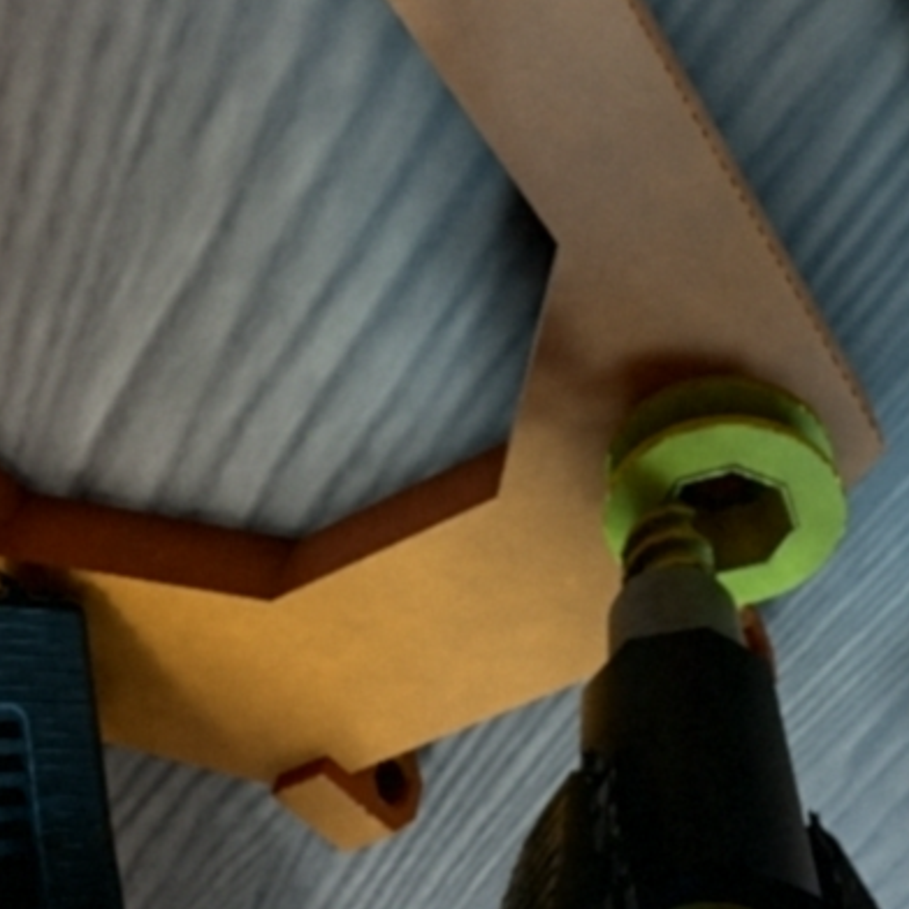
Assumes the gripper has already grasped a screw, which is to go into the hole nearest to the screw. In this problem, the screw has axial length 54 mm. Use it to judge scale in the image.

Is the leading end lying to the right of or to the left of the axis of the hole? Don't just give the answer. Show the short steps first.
Leading end at (664, 535), hole at (725, 523)
Gap along the axis ≈ 2.2 mm
Pushed straight in, it lands at (664, 523)
Its miss has a component of 60.9 px to the left
Scale that way ≈ 7.19 px/mm
Offset = 60.9 / 7.19 = 8.5 mm
Answer: left
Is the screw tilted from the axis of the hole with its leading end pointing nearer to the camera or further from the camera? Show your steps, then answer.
If it were straight, the screw would be seen about 45° from end-on
It's seen about 39° from end-on
Its back end leans 45 - 39 = 6° nearer to the camera, so its leading end points further from the camera
Answer: further
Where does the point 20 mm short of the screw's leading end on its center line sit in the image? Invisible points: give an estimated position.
(675, 646)
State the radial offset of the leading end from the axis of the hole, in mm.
8.5 mm
